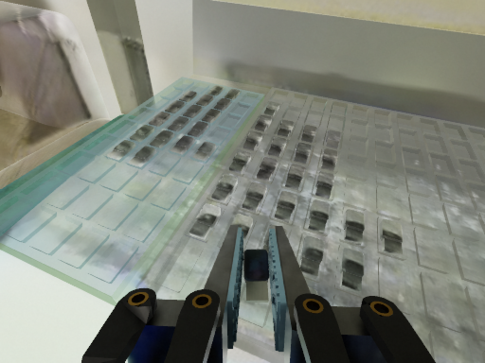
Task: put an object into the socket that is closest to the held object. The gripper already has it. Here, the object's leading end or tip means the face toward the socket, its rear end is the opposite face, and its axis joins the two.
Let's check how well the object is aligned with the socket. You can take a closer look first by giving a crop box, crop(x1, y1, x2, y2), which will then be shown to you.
crop(180, 210, 300, 330)
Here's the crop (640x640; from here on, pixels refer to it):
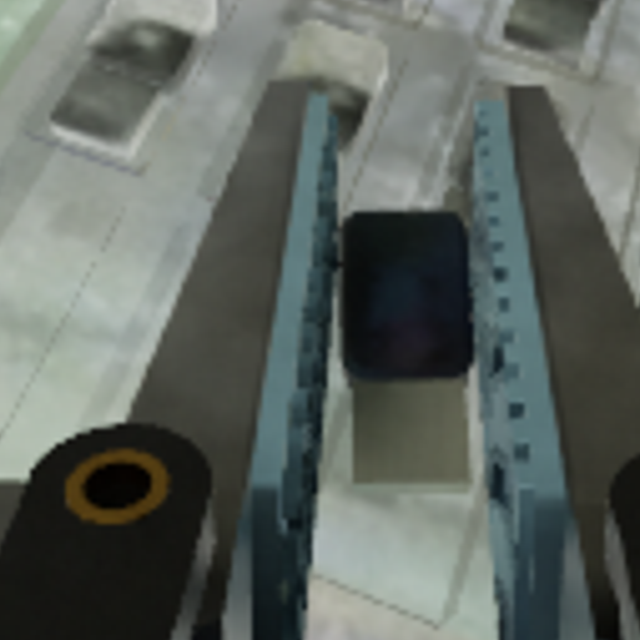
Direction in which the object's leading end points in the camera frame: [0.04, 0.64, 0.77]
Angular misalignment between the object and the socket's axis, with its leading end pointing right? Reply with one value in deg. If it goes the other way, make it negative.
3
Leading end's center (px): (406, 356)
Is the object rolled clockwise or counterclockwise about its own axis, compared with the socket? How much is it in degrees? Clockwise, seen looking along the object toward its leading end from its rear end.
Counterclockwise, 20°
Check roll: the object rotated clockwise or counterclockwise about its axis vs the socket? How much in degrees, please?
Counterclockwise, 20°
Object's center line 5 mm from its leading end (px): (406, 340)
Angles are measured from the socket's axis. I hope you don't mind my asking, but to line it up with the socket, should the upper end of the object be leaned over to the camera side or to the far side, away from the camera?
Far side
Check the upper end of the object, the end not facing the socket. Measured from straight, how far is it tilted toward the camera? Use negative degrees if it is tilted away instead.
7°
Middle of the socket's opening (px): (412, 444)
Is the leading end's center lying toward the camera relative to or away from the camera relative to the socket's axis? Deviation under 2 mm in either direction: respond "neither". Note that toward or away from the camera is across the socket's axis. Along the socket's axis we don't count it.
Away
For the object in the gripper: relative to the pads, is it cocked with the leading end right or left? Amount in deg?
Right, 1°
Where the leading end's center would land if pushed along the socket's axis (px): (396, 410)
